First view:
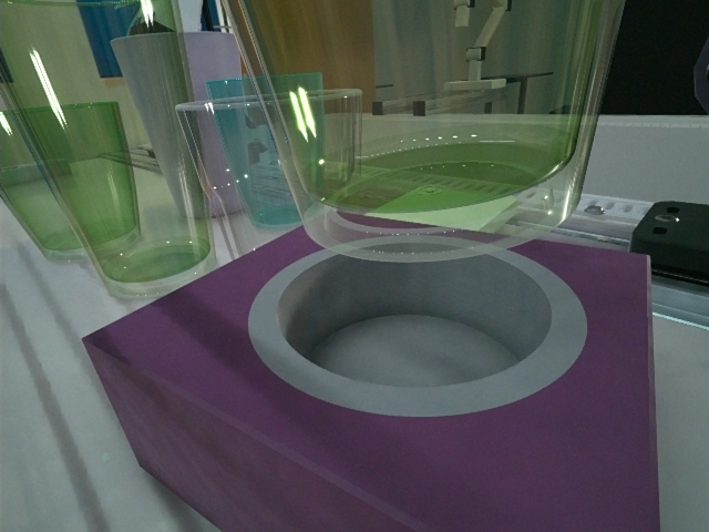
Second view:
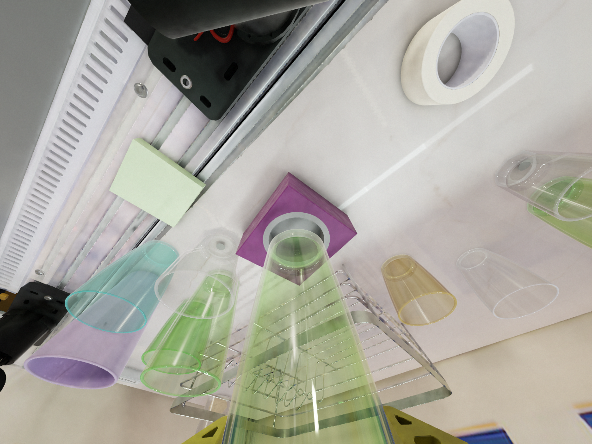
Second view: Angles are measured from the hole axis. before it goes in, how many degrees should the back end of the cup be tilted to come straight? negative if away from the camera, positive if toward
+5.3°
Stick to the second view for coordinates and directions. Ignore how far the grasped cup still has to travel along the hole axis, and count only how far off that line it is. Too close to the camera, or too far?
Too close.
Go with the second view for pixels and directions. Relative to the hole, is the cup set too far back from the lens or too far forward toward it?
Too far forward toward the lens, 6.1 mm.
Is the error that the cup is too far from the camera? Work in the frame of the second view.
No
